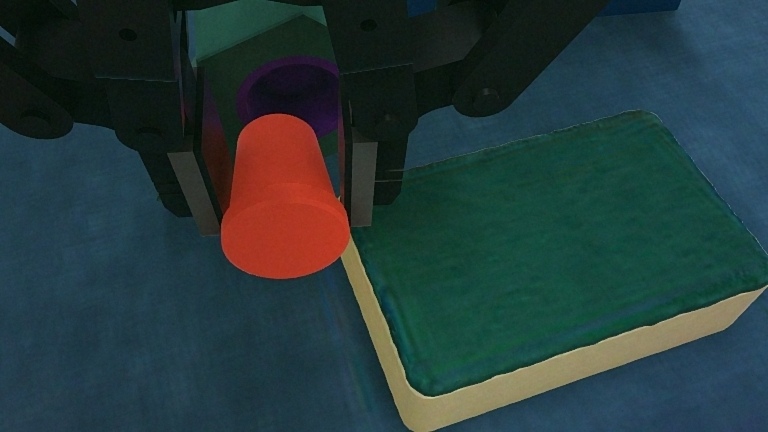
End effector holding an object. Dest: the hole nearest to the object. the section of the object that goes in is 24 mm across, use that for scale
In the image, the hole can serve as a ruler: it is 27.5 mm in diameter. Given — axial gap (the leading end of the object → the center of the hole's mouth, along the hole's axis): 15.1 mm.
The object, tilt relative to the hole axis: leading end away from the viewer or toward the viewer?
away
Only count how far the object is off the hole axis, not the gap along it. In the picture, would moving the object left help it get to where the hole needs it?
No
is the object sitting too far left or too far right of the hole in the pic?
too far left
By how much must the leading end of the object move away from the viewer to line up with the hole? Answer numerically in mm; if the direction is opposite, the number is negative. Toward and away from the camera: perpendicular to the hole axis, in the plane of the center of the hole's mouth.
1.7
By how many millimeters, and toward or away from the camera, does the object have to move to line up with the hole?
1.7 mm away from the camera.
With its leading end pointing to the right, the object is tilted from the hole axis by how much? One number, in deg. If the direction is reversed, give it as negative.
1
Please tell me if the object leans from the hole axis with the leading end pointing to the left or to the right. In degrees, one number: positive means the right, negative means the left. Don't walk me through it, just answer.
1
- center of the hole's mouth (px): (296, 102)
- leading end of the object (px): (277, 141)
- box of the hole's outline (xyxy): [246, 63, 345, 136]
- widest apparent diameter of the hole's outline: 100 px
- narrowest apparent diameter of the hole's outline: 72 px
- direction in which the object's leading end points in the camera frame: [-0.17, -0.75, 0.64]
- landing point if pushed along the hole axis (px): (271, 100)
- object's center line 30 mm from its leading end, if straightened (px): (290, 236)
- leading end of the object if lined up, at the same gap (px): (303, 142)
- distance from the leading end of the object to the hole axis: 6.9 mm
